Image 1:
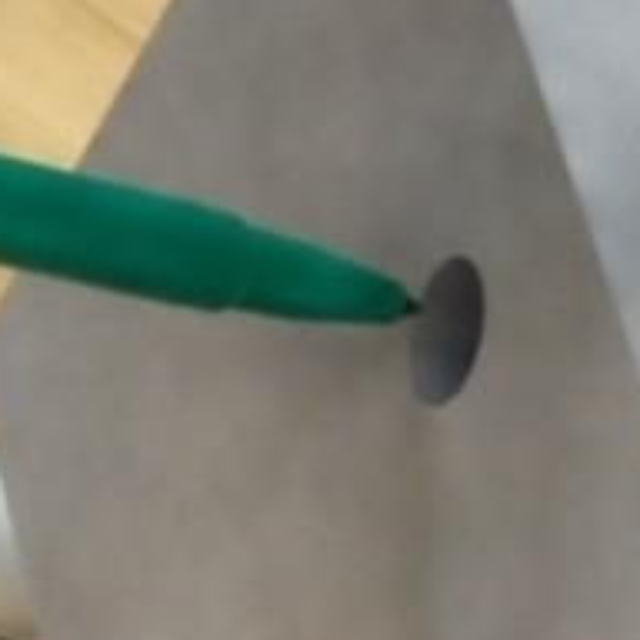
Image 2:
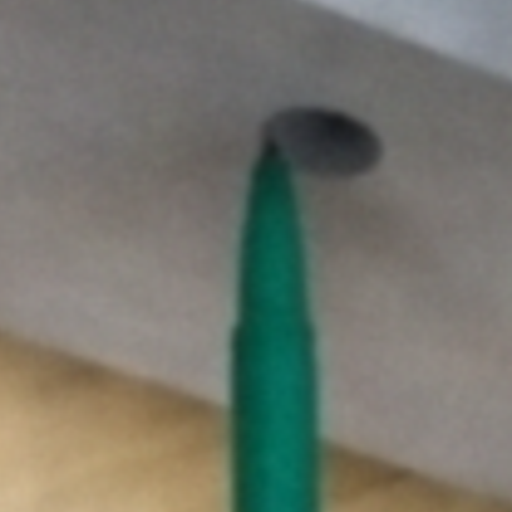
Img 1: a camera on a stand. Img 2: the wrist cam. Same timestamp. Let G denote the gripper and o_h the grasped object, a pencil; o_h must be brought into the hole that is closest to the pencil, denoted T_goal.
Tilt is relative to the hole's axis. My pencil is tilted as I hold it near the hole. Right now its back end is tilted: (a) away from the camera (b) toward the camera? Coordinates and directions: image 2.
b
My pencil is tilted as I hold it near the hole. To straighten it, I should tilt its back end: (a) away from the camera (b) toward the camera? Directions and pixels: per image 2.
a
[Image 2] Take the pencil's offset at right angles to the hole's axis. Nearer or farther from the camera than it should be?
farther
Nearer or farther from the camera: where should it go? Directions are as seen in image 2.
nearer
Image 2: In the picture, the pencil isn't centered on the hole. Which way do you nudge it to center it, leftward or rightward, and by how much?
Rightward, 4.9 mm
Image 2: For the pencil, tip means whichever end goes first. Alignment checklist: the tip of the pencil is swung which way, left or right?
left
